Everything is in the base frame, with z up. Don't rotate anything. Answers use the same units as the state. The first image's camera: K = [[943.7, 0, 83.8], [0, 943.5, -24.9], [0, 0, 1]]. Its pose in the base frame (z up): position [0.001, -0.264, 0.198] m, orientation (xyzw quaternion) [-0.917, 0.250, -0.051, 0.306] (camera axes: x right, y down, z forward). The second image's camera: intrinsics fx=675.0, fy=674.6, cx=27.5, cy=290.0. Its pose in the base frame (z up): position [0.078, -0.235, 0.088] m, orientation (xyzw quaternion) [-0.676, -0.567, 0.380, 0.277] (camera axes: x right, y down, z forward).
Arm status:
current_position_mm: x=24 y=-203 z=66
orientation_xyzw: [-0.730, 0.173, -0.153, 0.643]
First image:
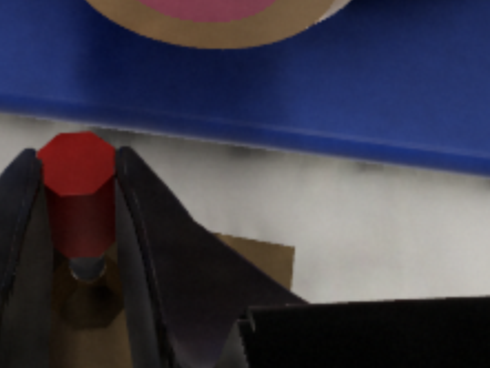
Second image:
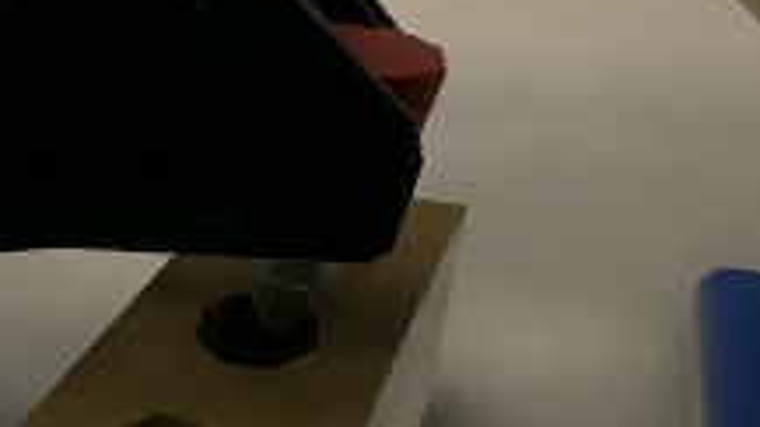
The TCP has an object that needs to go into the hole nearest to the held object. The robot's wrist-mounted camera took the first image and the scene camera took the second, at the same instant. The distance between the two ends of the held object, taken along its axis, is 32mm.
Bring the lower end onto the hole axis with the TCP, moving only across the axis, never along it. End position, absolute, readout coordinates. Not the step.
x=23 y=-205 z=66
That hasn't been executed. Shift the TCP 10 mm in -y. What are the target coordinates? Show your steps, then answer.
Now at x=24 y=-203 z=66
Move by x=0 y=-10 z=0
x: 24 + 0 = 24
y: -203 - 10 = -213
z: 66 + 0 = 66
Final answer: x=24 y=-213 z=66
